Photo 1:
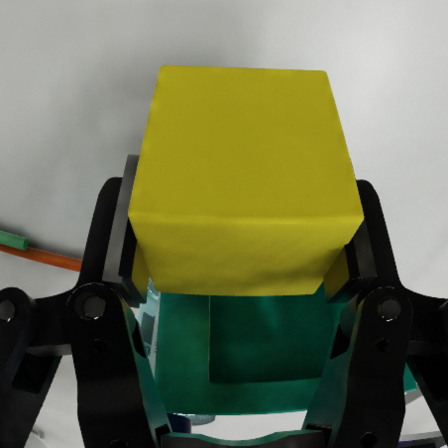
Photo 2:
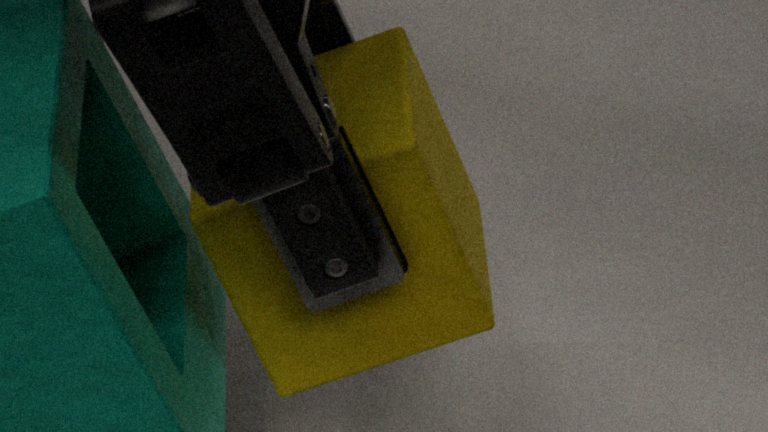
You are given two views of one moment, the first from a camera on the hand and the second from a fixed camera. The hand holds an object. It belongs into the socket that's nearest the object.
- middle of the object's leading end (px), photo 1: (235,227)
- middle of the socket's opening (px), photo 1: (285,308)
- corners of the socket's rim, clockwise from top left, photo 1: (210,242), (345,239), (366,370), (208,383)
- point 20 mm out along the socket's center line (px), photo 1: (296,291)
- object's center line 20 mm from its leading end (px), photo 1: (239,196)
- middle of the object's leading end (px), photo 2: (235,247)
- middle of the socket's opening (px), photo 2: (134,215)
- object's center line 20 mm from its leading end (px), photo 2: (320,218)
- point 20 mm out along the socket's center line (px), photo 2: (223,183)
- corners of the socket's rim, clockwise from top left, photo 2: (86,56), (187,239), (183,379), (75,189)
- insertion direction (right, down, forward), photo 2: [-0.93, 0.33, 0.18]
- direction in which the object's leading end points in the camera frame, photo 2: [-0.93, 0.32, 0.16]
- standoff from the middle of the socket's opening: 11.2 mm
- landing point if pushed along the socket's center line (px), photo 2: (188,264)
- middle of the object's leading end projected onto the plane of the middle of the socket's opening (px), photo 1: (234,241)
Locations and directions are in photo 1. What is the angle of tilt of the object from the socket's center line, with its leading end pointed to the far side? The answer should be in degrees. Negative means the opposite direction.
-1
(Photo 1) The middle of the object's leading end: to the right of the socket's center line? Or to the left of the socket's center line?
left
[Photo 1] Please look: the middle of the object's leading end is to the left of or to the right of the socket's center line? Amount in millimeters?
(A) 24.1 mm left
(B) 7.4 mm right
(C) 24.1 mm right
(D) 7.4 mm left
A
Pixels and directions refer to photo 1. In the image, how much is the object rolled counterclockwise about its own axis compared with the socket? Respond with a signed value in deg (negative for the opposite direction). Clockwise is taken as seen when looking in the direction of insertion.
-1
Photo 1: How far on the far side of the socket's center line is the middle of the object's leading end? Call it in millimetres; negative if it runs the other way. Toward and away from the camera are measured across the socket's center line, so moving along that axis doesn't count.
19.8
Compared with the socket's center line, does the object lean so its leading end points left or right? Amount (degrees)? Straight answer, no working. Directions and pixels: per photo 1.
0°
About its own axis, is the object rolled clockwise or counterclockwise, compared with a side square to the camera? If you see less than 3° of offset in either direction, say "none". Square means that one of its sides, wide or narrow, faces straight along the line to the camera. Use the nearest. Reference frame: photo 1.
counterclockwise
